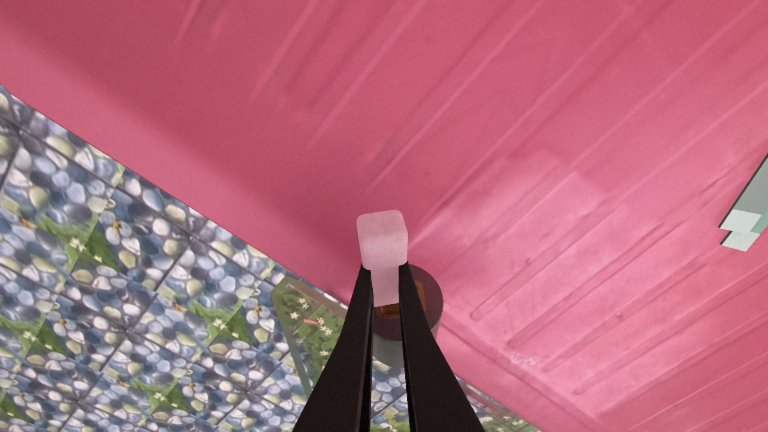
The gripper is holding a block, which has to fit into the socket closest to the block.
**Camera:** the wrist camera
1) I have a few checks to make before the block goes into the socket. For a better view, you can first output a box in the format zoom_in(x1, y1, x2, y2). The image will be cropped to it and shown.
zoom_in(340, 170, 510, 340)
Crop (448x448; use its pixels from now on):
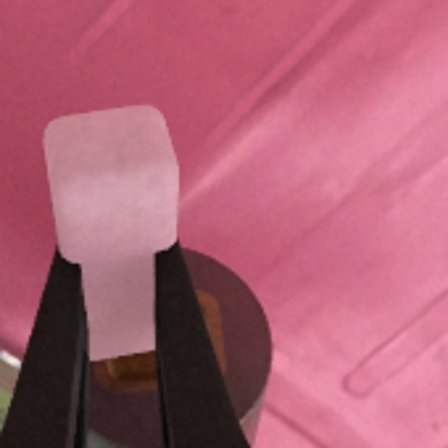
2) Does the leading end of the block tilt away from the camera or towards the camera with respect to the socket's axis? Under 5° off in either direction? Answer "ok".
ok
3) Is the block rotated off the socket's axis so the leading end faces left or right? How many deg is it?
left, 0.2°
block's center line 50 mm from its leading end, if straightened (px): (107, 137)
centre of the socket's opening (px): (158, 338)
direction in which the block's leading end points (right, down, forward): [0.03, 0.67, 0.74]
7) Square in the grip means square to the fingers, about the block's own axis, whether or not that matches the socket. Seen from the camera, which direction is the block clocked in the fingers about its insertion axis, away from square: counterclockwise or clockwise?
counterclockwise
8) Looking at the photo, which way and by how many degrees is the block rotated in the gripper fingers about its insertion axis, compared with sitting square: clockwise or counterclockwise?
counterclockwise, 9.3°
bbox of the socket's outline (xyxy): [105, 298, 214, 382]
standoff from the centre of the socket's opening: 0.0069 m
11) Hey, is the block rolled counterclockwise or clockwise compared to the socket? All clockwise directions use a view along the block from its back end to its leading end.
counterclockwise
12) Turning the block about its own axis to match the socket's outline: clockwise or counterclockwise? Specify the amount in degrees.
clockwise, 9.0°
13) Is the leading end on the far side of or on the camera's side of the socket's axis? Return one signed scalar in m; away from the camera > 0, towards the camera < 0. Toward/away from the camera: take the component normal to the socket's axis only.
-0.0006
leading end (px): (119, 324)
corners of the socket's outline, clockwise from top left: (105, 301), (206, 298), (214, 378), (106, 382)
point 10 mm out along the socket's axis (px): (158, 311)
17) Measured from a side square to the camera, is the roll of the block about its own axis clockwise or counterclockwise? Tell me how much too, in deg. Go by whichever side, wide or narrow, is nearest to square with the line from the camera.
counterclockwise, 7.1°
